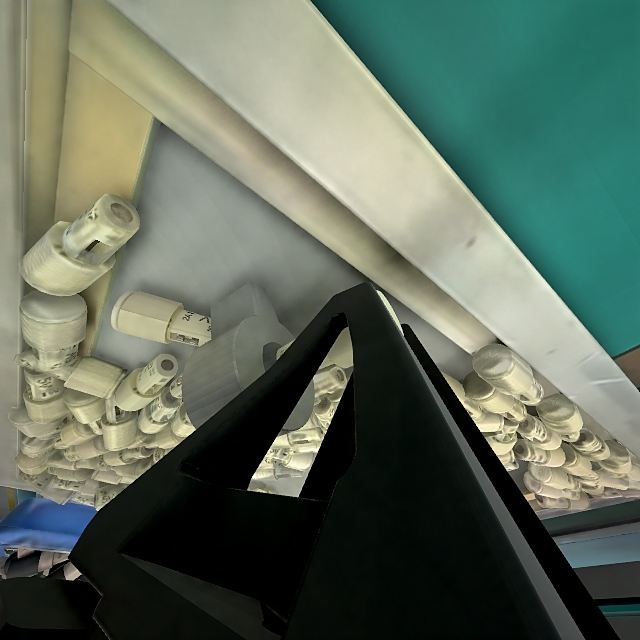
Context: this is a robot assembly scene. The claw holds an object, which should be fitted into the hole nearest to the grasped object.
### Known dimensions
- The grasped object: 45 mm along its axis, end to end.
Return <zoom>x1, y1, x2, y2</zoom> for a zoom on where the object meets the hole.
<zoom>190, 250, 390, 450</zoom>
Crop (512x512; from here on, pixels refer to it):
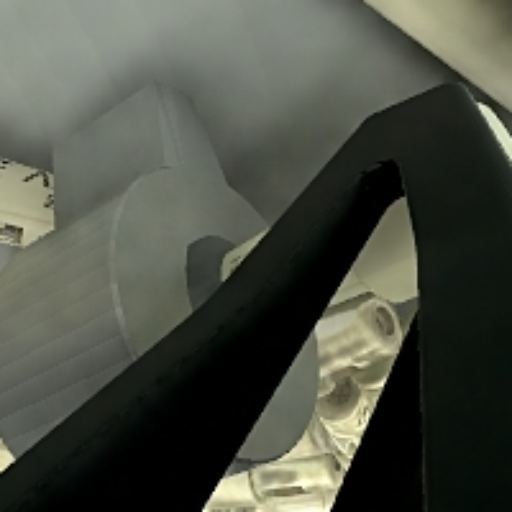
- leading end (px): (247, 295)
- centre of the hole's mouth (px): (233, 301)
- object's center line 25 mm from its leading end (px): (383, 229)
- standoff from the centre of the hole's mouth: 2 mm

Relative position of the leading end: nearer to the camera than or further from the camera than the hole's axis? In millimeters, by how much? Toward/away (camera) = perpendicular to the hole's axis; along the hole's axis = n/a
0 mm
